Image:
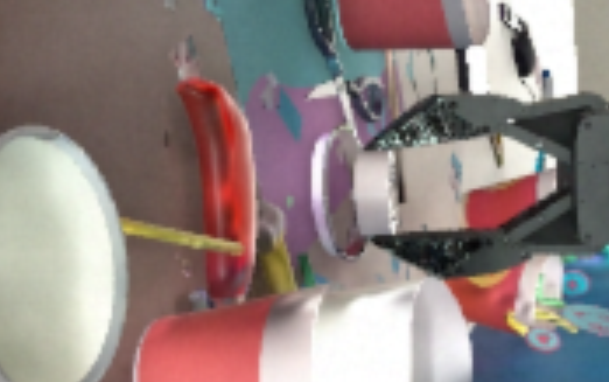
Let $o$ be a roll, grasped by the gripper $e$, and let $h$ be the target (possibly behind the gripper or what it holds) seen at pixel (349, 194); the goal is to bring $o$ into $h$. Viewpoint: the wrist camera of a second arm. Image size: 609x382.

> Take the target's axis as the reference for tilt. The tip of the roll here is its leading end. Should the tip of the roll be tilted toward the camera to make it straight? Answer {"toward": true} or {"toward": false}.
{"toward": false}
